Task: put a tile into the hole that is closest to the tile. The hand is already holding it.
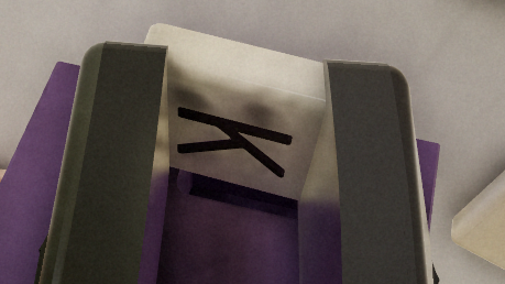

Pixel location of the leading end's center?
[231, 166]
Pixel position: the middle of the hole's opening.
[279, 183]
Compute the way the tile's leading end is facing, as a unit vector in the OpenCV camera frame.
[-0.04, 0.54, 0.84]
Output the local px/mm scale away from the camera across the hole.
7.8
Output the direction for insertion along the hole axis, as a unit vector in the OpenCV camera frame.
[-0.02, 0.60, 0.80]
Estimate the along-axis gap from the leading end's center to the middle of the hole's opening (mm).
2.5
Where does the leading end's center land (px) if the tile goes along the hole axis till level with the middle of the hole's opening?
[231, 178]
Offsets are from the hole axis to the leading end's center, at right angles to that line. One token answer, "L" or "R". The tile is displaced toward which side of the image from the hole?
L
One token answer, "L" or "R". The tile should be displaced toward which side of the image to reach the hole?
R
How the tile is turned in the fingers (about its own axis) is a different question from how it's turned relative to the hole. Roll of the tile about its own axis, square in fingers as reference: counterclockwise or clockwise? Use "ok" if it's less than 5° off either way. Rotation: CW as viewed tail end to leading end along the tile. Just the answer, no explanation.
clockwise
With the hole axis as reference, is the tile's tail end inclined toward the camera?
yes
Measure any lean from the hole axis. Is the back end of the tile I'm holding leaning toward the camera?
Yes.
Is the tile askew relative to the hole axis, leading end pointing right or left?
left
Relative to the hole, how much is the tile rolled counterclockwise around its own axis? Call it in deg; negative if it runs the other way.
-1
